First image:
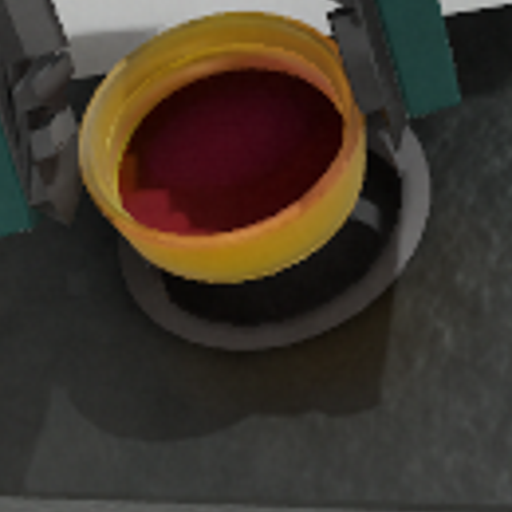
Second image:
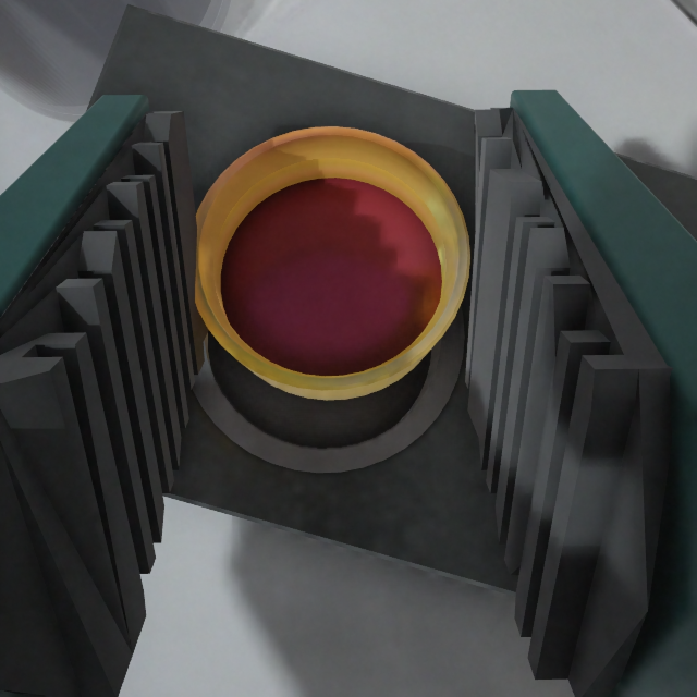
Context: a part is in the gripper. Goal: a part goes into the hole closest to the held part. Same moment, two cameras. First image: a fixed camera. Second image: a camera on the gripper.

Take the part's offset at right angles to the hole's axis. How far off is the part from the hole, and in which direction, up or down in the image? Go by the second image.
2 mm up

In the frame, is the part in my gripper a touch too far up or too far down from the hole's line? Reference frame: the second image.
up

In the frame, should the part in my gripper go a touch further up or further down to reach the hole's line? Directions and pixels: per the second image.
down

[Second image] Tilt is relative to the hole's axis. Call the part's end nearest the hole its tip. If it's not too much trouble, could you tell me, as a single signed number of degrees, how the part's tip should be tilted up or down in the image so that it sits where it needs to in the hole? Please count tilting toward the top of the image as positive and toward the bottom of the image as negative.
+4°

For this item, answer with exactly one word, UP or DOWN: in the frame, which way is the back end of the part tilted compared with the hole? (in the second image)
UP

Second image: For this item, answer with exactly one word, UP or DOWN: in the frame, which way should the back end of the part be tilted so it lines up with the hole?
DOWN

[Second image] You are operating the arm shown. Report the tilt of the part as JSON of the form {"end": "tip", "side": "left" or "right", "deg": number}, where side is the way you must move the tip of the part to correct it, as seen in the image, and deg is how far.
{"end": "tip", "side": "left", "deg": 6}
